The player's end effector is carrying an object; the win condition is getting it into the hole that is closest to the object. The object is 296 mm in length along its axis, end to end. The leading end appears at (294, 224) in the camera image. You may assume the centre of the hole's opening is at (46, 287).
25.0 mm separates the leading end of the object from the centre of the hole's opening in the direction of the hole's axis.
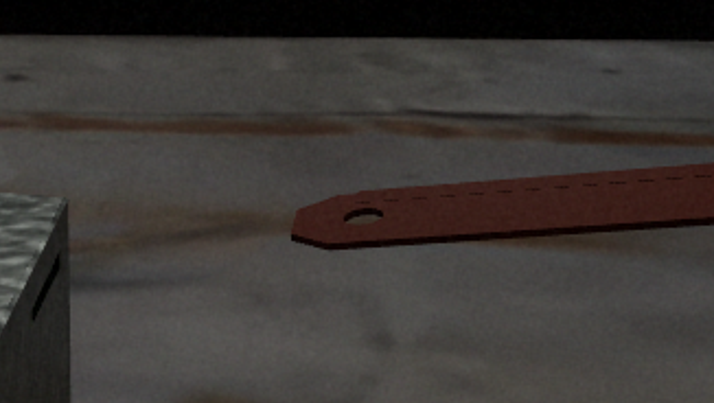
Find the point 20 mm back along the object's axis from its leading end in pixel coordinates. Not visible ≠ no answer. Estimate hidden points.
(498, 210)
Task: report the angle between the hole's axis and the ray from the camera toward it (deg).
78
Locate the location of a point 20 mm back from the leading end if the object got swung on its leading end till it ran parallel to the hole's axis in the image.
(498, 239)
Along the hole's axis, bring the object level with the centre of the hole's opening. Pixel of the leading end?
(58, 207)
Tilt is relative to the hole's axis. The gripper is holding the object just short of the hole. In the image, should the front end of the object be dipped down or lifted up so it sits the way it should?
up
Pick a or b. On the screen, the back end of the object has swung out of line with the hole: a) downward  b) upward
b
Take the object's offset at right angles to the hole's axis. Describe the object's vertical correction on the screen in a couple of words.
Move it down
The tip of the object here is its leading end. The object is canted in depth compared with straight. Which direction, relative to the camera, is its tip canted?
Away from the camera
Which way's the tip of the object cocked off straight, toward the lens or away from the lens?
Away
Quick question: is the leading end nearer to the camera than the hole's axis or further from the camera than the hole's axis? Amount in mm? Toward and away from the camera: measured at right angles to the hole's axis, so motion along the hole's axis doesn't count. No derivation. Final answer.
2.8 mm further
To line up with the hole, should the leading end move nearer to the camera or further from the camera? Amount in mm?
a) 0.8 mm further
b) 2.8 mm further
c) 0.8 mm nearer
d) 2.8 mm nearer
d
